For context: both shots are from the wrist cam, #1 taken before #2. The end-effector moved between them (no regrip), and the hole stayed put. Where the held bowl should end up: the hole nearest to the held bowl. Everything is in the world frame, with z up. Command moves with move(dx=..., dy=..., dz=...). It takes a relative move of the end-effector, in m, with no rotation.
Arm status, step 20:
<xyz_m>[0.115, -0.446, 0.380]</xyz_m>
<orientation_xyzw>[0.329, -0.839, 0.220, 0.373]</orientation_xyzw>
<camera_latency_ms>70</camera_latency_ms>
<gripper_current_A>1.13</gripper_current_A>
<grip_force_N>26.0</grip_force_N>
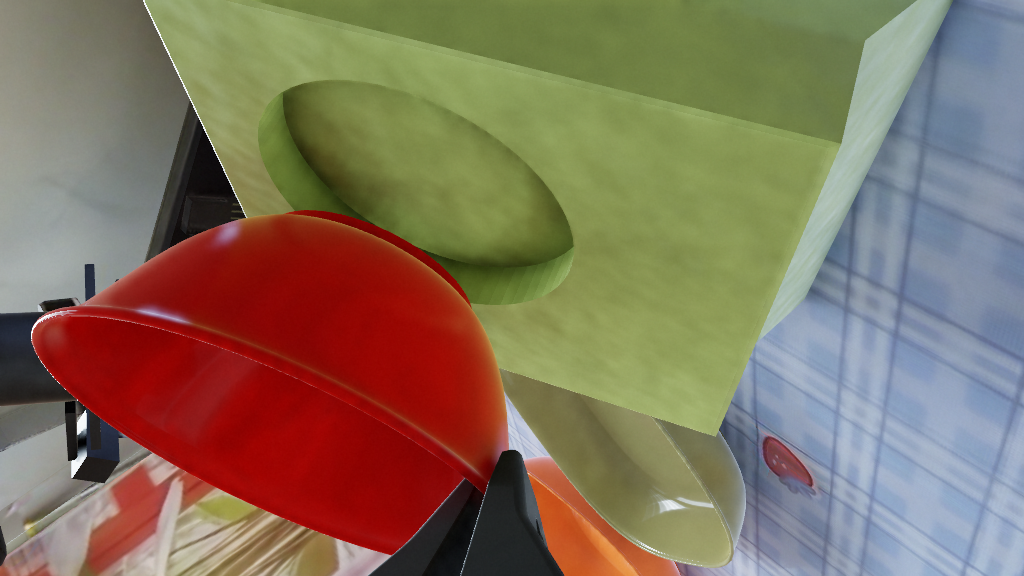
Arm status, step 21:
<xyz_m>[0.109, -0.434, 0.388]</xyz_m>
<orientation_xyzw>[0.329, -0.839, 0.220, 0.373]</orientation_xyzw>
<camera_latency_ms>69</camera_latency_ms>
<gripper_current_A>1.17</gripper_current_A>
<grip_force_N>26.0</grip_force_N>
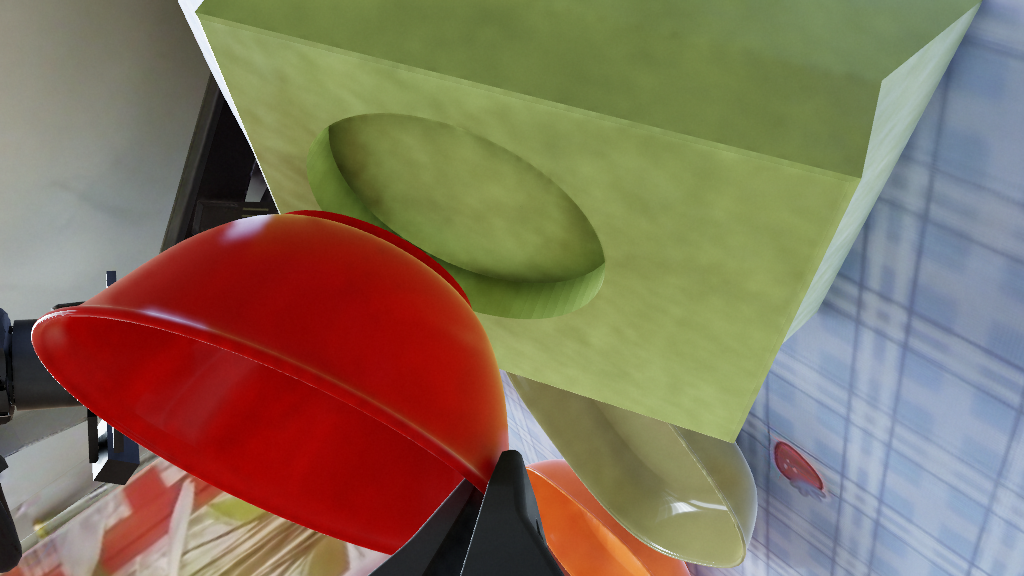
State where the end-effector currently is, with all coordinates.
[0.109, -0.434, 0.388]
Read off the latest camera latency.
69 ms
